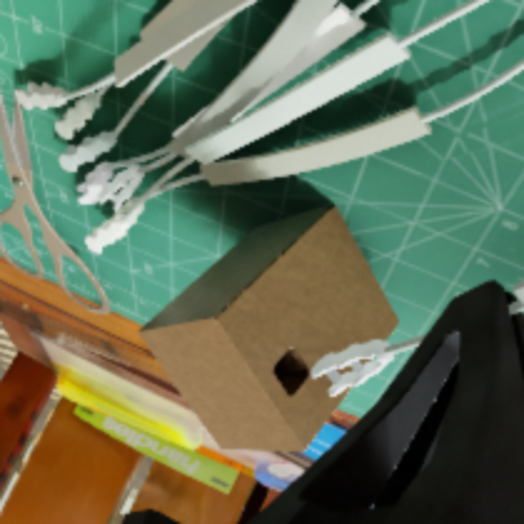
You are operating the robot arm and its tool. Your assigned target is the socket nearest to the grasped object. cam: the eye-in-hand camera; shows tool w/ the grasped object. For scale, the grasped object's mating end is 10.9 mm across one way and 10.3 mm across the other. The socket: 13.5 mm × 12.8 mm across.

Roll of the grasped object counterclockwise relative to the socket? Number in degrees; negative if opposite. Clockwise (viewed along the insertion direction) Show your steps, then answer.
Across its leading end, its midline runs from (314, 364) to (336, 389)
Matched to the socket, that would run from (314, 364) to (336, 389)
So it's rolled about 0°
Answer: 0
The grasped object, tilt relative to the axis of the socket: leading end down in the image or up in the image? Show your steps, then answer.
Leading end at (325, 376)
50 mm back along its center line: (428, 337)
If it were straight, that would be at (466, 362)
The difference has a component of 29.5 px up in the image
At about 3.96 px/mm, that's 29.5 / 3.96 = 7.4 mm
Its tail end leans asin(7.4 / 50) = 9° that way, so its leading end points down in the image
Answer: Down
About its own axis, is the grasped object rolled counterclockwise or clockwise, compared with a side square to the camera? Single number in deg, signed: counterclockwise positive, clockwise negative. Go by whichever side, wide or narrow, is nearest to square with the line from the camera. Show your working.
Across its leading end, its midline runs from (314, 364) to (336, 389)
Square to the camera, that would run from (319, 361) to (331, 392)
So it's rolled about 24° counterclockwise
Answer: 24
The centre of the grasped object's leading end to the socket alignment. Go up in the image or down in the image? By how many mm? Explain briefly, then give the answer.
Leading end at (325, 376), socket at (291, 371)
Gap along the axis ≈ 23.9 mm
Pushed straight in, it lands at (273, 381)
Its miss has a component of 8.1 px down in the image
Scale that way ≈ 3.0 px/mm
Offset = 8.1 / 3.0 = 2.7 mm
Answer: Up, 2.7 mm
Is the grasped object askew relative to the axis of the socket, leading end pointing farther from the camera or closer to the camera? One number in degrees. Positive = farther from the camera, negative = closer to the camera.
15
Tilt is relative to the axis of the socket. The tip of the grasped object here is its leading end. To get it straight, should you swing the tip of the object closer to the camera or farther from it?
closer
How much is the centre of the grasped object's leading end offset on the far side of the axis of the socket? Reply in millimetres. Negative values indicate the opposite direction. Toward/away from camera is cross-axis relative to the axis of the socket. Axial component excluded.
-8.9
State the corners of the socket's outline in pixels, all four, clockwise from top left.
(293, 344), (311, 373), (290, 398), (271, 369)
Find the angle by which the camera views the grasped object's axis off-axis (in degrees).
32°
